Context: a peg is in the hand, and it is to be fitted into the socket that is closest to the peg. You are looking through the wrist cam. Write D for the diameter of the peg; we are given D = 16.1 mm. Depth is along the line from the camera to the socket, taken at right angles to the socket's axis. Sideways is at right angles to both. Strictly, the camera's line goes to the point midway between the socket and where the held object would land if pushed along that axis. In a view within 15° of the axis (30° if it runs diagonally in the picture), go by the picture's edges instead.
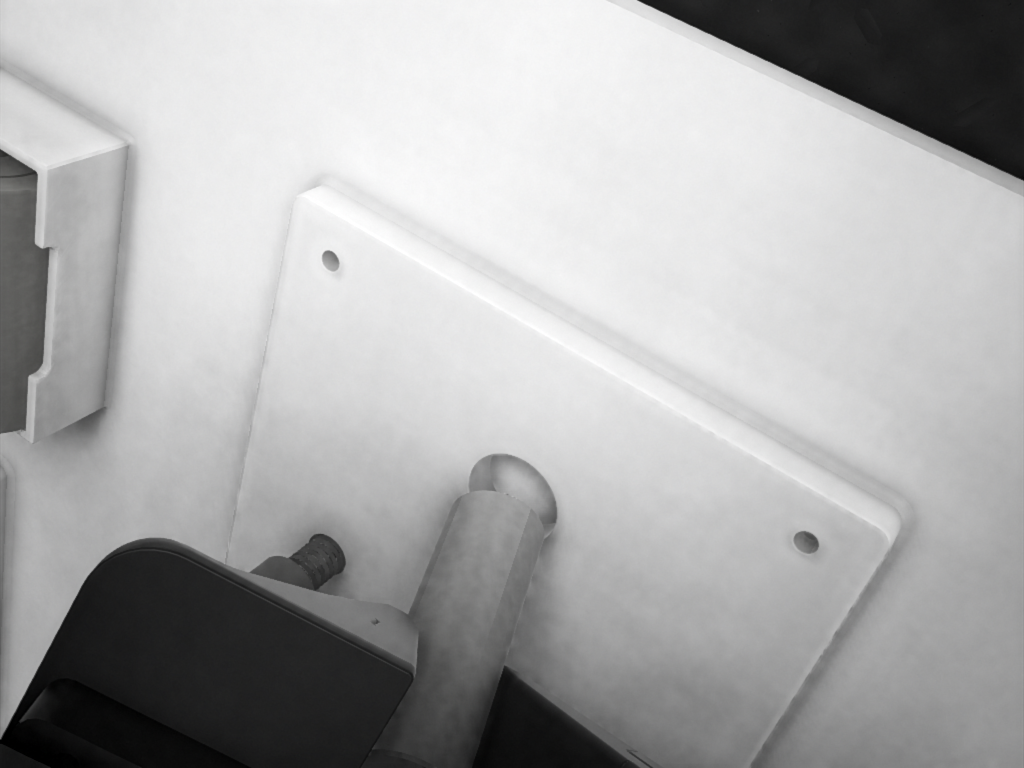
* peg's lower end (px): (497, 523)
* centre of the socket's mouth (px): (511, 500)
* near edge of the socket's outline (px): (539, 473)
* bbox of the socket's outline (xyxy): [468, 454, 556, 544]
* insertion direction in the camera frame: [0.50, -0.39, 0.77]
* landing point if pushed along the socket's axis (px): (519, 502)
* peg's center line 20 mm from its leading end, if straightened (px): (430, 586)
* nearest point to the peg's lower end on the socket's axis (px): (489, 520)
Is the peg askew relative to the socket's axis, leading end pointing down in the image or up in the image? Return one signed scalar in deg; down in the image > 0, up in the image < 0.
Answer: -20
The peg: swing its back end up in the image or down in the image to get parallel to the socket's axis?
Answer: up
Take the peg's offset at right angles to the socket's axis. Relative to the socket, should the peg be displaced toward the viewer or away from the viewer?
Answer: Away from the viewer
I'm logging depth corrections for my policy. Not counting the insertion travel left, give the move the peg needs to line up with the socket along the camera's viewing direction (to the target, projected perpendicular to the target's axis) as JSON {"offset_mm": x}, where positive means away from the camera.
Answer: {"offset_mm": 1.1}
